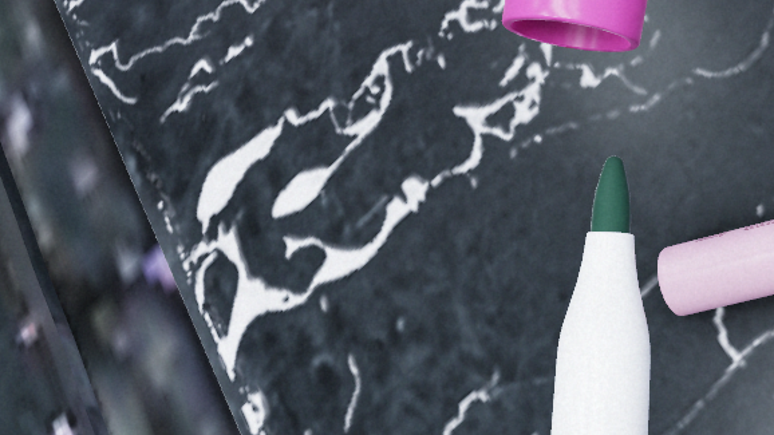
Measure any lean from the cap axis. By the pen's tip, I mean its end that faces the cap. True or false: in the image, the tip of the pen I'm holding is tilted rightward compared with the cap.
False

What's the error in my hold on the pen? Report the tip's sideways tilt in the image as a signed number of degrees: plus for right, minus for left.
-5°

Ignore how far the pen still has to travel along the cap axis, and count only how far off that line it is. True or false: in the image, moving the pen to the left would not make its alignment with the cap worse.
True

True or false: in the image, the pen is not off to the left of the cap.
True

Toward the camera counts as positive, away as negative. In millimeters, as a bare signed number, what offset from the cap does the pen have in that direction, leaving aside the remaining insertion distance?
-15.0
